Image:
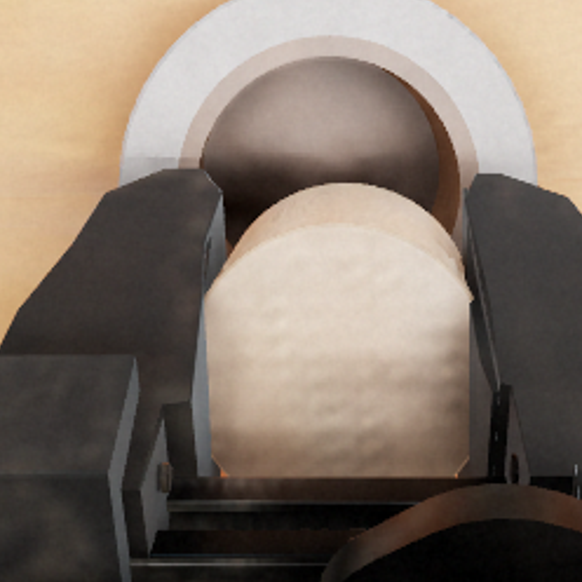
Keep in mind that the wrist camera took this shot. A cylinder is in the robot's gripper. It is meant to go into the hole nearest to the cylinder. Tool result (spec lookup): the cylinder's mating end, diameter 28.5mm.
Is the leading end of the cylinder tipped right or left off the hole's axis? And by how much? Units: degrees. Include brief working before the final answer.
Leading end at [345, 306]
30 mm back along its center line: [336, 371]
If it were straight, that would be at [366, 376]
The difference has a component of 29.9 px left
At about 11.0 px/mm, that's 29.9 / 11.0 = 2.7 mm
Its tail end leans asin(2.7 / 30) = 5° that way, so its leading end points right
Final answer: 5° right

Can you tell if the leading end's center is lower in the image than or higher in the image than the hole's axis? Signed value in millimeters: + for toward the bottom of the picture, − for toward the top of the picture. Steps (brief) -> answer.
Leading end at [345, 306], hole at [328, 189]
Gap along the axis ≈ 3.3 mm
Pushed straight in, it lands at [344, 300]
Its miss has a component of 110.5 px toward the bottom of the picture
Scale that way ≈ 8.59 px/mm
Offset = 110.5 / 8.59 = 12.9 mm
Final answer: 12.9

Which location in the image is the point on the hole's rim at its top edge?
[329, 56]

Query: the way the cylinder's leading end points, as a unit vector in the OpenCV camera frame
[0.07, -0.16, 0.99]

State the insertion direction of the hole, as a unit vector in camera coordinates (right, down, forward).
[-0.02, -0.17, 0.99]

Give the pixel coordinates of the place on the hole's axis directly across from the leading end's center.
[330, 193]
